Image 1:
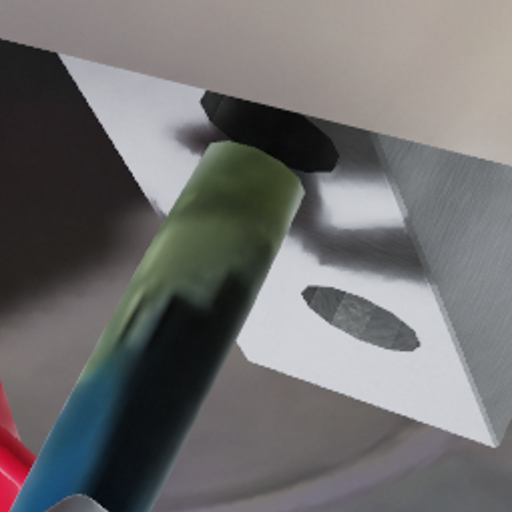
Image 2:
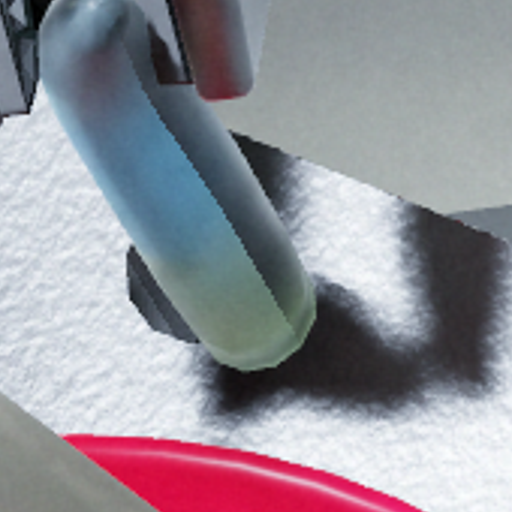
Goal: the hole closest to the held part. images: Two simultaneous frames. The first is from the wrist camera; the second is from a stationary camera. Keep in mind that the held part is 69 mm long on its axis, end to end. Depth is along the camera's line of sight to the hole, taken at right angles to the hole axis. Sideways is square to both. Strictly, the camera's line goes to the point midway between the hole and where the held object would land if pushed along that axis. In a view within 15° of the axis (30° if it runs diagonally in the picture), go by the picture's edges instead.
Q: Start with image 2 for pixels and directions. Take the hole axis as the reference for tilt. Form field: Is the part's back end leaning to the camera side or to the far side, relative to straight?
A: The back end leans 4° to the far side.
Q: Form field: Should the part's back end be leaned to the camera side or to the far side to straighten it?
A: The back end should be leaned 4° to the camera side.
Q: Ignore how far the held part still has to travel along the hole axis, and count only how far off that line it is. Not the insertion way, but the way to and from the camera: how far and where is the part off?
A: 6.1 mm too close to the camera
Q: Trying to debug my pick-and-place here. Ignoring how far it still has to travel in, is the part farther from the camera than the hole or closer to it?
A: Closer
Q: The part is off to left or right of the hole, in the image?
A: Right
